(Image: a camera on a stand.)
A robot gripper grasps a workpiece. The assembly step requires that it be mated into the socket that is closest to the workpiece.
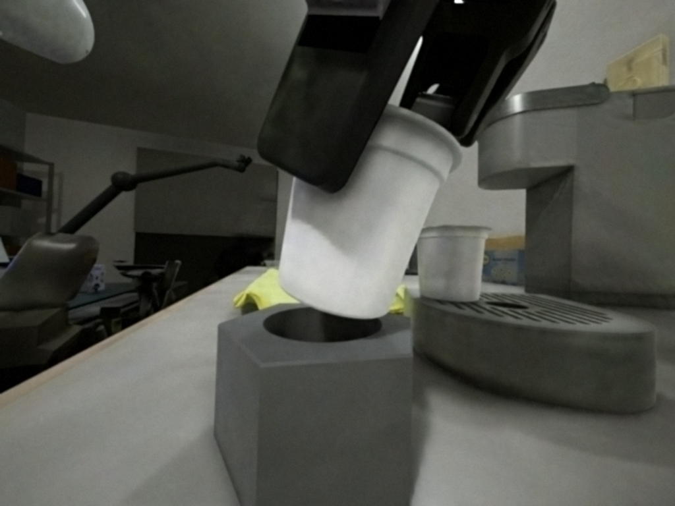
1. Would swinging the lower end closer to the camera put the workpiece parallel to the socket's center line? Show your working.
If it were straight, the workpiece would be seen about 81° from end-on
It's seen about 72° from end-on
Its upper end leans 81 - 72 = 9° closer to the camera, so its lower end points farther from the camera
Final answer: Yes

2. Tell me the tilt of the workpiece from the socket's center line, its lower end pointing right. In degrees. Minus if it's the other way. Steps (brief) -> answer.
Lower end at (333, 292)
30 mm back along its center line: (358, 200)
If it were straight, that would be at (336, 199)
The difference has a component of 21.5 px right
At about 3.18 px/mm, that's 21.5 / 3.18 = 6.8 mm
Its upper end leans asin(6.8 / 30) = 13° that way, so its lower end points left
Final answer: -13

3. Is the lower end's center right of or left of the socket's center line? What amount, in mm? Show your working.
Lower end at (333, 292), socket at (323, 320)
Gap along the axis ≈ 10.3 mm
Pushed straight in, it lands at (332, 324)
Its miss has a component of 9.1 px right
Scale that way ≈ 3.01 px/mm
Offset = 9.1 / 3.01 = 3.0 mm
Final answer: Right, 3.0 mm

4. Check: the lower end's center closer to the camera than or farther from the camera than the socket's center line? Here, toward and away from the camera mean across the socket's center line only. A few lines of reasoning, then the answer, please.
Lower end at (333, 292), socket at (323, 320)
Gap along the axis ≈ 10.3 mm
Pushed straight in, it lands at (332, 324)
Its miss has a component of 4.5 px closer to the camera
Scale that way ≈ 0.9 px/mm
Offset = 4.5 / 0.9 = 5.0 mm
Final answer: Closer
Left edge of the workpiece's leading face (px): (278, 278)
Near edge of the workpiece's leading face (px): (331, 316)
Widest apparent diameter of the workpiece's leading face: 116 px
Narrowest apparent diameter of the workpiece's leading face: 37 px
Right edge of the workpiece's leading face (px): (387, 305)
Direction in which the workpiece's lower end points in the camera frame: [-0.26, 0.96, 0.13]
